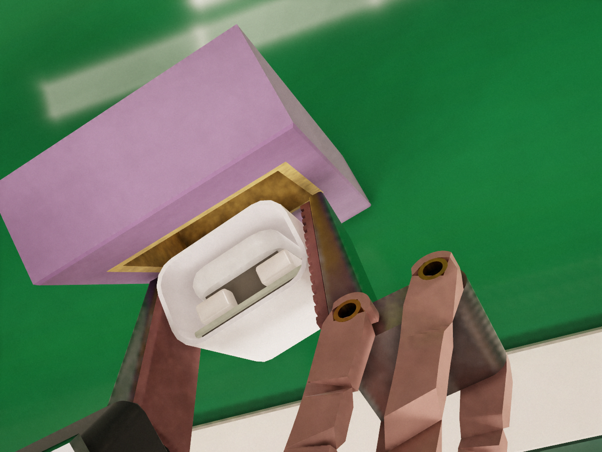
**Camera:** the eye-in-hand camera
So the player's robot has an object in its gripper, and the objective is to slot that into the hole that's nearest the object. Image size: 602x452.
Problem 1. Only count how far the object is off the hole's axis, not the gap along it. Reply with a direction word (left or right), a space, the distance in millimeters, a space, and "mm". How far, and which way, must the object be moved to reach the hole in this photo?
left 1 mm
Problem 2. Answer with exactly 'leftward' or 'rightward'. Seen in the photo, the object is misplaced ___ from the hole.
rightward
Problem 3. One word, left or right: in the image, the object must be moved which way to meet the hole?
left
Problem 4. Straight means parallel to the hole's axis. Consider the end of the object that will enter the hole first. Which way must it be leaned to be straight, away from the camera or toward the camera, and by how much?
Toward the camera, 16.2°
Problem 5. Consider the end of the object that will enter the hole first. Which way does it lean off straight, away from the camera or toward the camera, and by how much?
Away from the camera, 16.2°
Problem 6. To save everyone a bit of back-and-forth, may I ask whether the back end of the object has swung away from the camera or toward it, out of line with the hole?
Toward
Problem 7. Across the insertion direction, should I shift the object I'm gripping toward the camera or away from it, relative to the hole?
I should shift it toward the camera.
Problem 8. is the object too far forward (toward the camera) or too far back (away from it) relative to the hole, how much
too far back, 12 mm
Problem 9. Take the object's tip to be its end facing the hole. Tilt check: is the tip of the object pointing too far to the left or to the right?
right
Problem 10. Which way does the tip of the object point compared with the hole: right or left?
Right
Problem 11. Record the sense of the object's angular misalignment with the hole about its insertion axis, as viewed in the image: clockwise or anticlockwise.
anticlockwise
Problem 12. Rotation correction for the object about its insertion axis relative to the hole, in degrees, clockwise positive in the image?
+1.8
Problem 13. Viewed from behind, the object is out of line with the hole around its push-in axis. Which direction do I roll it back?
Clockwise
